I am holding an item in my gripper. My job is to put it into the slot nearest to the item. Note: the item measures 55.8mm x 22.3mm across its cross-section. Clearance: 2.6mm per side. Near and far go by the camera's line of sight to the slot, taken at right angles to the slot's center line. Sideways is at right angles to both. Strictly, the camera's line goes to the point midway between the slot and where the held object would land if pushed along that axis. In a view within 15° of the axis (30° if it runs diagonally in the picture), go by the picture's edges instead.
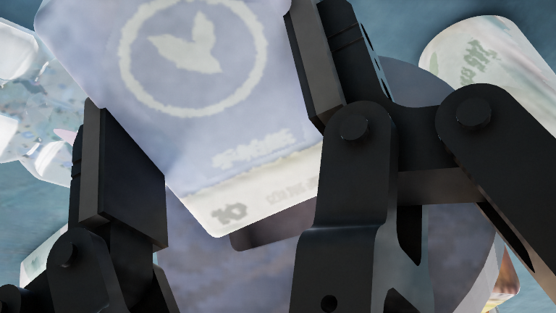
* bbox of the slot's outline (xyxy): [220, 132, 411, 250]
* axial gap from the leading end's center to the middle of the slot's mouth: 18 mm
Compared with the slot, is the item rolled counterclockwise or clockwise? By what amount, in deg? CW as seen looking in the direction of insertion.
0.7° counterclockwise
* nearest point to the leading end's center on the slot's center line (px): (290, 164)
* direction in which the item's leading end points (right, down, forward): [0.48, 0.70, 0.52]
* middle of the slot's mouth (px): (310, 192)
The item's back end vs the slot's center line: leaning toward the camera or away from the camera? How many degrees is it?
20.2° away
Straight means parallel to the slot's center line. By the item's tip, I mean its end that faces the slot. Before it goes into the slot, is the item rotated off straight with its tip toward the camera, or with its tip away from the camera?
It's rotated with its tip toward the camera.
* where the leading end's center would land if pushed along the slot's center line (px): (313, 212)
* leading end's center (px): (293, 185)
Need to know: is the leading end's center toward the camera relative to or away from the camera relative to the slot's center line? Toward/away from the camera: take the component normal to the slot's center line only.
toward
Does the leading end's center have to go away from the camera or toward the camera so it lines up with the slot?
away
